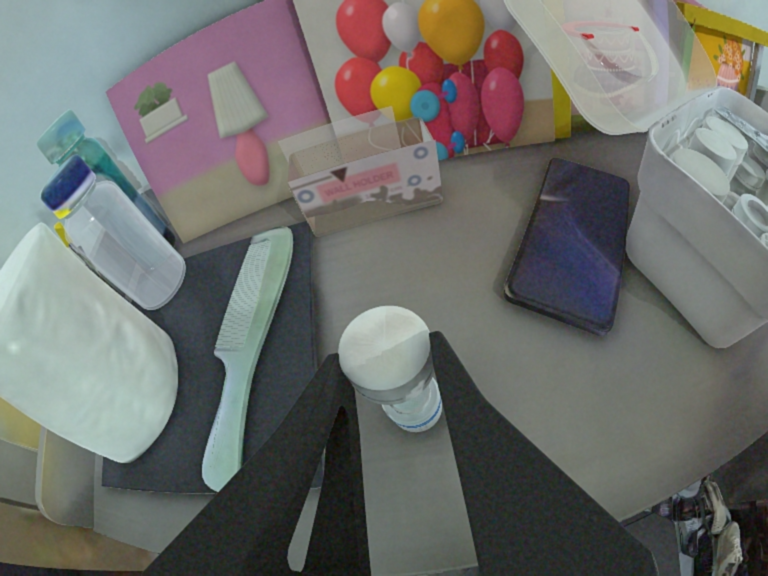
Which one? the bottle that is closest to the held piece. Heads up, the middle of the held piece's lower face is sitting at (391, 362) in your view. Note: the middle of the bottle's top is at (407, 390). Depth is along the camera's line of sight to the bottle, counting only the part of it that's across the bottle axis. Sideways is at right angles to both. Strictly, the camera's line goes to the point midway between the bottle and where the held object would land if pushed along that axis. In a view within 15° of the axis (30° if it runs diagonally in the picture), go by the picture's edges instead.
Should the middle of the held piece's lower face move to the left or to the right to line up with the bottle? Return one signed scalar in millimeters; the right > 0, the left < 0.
0
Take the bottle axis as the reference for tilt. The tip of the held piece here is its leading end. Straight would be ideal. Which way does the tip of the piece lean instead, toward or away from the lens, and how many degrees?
Toward the lens, 4°
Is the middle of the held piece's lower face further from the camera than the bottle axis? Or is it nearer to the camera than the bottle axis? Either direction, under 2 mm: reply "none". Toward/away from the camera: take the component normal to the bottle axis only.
nearer
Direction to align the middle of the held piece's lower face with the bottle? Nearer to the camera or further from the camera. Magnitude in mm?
6 mm further
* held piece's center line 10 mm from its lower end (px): (384, 348)
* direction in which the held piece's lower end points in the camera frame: [0.22, 0.58, 0.79]
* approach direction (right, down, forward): [0.21, 0.52, 0.83]
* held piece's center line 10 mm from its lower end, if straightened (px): (384, 350)
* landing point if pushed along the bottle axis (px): (414, 401)
